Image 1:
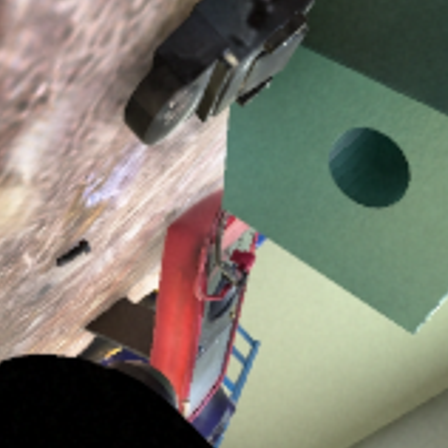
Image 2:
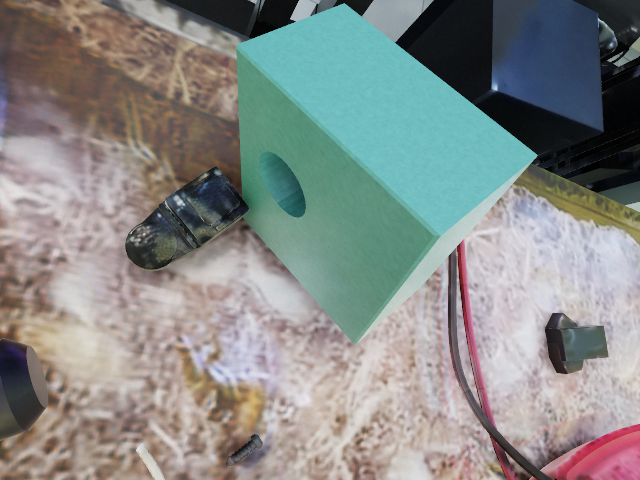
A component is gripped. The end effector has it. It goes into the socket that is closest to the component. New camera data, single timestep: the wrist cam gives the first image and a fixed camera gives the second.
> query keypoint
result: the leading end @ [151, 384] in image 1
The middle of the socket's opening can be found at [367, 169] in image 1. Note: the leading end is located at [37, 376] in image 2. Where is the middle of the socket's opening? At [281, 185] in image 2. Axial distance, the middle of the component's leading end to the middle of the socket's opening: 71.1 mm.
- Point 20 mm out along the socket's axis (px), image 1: [313, 221]
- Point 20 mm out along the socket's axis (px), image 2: [221, 221]
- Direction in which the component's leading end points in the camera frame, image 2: [0.85, -0.26, 0.45]
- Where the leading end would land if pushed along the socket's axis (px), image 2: [299, 209]
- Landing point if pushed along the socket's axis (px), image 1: [349, 191]
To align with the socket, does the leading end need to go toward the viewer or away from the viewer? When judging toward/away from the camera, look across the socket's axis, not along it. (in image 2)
Away
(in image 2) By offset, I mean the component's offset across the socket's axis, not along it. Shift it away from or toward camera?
Away
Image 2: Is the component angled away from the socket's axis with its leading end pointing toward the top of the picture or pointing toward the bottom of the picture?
Down
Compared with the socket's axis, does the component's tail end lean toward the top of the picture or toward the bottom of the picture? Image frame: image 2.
Up
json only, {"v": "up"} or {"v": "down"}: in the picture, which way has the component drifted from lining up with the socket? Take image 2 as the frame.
{"v": "down"}
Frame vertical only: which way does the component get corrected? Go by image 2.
Toward the top
